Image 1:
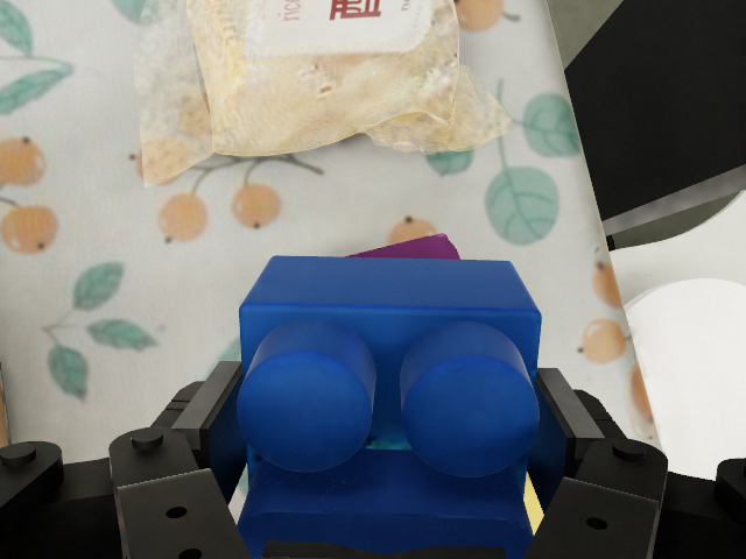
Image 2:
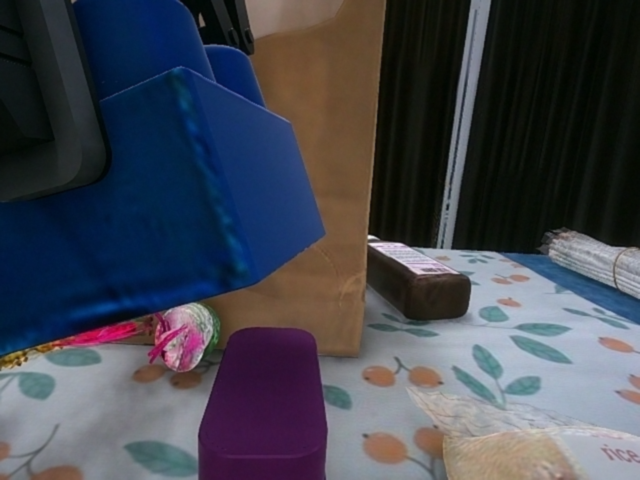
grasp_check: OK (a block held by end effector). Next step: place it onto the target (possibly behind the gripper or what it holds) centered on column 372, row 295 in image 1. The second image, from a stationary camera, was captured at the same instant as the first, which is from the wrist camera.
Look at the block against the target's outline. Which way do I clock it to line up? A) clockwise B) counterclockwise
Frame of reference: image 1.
B
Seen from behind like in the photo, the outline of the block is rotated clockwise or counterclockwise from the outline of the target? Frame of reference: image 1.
clockwise
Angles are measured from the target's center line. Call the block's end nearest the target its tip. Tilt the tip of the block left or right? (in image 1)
Left
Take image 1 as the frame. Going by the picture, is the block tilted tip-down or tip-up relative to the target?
tip-up
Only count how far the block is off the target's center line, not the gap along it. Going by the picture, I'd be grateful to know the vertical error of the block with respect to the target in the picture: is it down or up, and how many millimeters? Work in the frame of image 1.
Down, 20.7 mm
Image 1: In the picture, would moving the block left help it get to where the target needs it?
Yes
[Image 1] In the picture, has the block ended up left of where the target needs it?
No
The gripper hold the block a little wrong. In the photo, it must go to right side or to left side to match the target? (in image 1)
Left side
